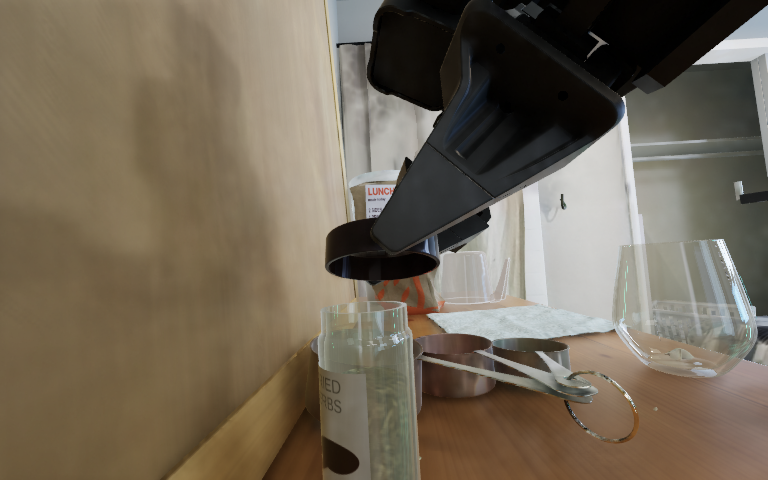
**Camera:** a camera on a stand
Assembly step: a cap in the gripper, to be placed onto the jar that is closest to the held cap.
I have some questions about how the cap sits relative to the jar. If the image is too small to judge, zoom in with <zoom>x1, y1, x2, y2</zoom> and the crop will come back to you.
<zoom>310, 170, 590, 450</zoom>
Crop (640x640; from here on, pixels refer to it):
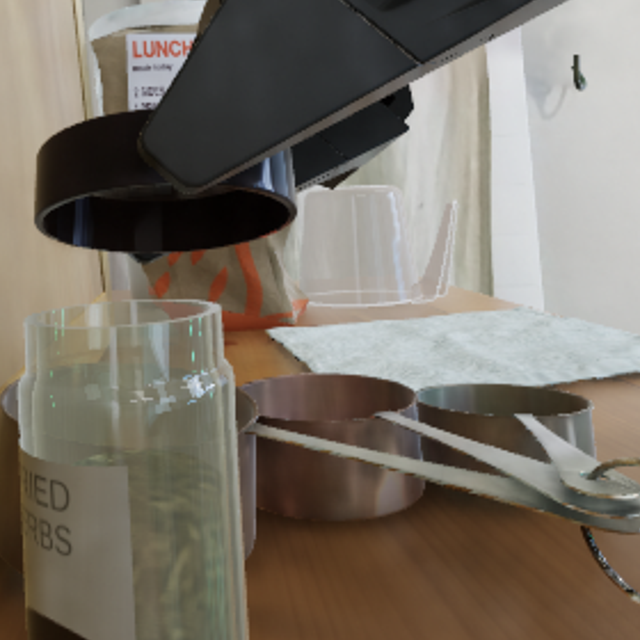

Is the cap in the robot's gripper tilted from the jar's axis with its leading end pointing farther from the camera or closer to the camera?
Closer

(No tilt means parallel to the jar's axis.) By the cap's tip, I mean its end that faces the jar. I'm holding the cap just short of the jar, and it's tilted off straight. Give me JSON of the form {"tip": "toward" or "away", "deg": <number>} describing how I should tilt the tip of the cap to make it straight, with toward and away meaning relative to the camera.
{"tip": "away", "deg": 16}

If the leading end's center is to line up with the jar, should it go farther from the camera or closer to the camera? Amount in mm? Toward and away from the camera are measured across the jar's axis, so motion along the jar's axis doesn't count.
Unclear from this view: probably between 9.0 mm farther and 23.0 mm farther. A closer look or another angle would help.
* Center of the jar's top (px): (123, 312)
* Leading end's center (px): (166, 224)
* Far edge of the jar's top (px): (125, 300)
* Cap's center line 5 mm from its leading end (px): (165, 195)
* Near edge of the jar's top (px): (120, 327)
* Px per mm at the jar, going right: 5.2
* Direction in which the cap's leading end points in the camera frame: [0.04, 0.94, -0.35]

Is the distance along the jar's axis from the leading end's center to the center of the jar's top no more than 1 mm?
No
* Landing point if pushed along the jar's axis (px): (171, 324)
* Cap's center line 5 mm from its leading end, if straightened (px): (164, 194)
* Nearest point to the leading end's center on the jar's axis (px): (119, 225)
